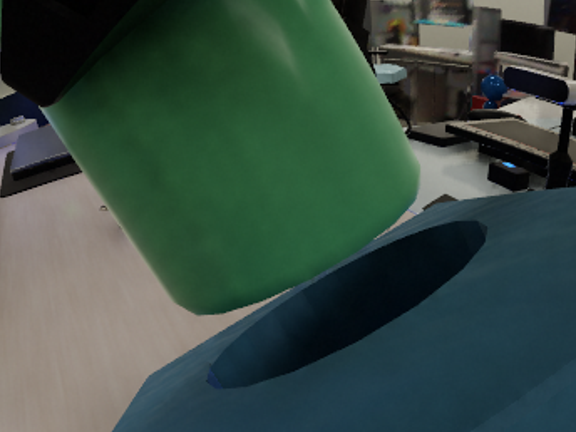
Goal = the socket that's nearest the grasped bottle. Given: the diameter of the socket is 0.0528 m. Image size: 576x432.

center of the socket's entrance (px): (341, 294)
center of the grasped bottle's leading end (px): (297, 235)
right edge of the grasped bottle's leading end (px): (414, 173)
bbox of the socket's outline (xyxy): [206, 220, 486, 388]
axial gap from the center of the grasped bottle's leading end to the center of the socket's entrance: 12.1 mm
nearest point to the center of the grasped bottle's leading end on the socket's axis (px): (305, 232)
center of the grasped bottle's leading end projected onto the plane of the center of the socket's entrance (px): (332, 296)

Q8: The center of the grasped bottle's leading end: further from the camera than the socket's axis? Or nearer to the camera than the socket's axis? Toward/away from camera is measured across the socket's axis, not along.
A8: further

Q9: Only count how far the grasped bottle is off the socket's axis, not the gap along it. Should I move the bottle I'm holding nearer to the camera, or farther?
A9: I should move it nearer.

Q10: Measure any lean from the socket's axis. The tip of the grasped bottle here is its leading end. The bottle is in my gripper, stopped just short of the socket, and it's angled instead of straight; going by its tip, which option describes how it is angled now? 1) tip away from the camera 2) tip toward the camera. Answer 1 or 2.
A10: 1

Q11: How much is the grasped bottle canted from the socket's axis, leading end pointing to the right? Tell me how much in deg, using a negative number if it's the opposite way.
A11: -1

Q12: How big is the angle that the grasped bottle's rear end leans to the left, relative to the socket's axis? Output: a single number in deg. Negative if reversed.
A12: -1

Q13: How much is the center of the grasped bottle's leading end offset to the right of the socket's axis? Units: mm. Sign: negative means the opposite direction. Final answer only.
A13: -1.4

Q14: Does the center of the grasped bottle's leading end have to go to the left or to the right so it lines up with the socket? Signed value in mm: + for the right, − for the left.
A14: 1.4
